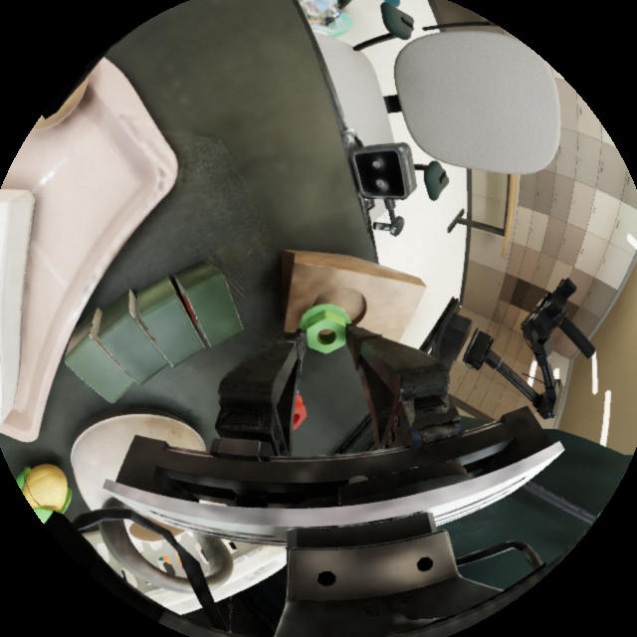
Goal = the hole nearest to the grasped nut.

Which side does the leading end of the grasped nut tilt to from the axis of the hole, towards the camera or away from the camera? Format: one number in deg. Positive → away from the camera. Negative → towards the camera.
6
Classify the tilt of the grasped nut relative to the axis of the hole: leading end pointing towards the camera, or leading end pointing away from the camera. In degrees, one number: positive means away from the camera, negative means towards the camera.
6
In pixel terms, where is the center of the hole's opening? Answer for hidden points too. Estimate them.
(339, 309)
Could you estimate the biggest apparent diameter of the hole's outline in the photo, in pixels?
55 px
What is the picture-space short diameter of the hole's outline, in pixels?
44 px
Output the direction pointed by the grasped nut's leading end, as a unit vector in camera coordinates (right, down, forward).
[-0.04, -0.52, 0.85]
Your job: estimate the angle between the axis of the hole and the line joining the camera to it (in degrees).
37°
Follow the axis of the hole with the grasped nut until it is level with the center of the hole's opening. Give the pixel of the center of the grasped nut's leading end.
(323, 311)
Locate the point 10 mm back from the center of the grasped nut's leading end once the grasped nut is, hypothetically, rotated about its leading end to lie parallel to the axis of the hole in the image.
(326, 335)
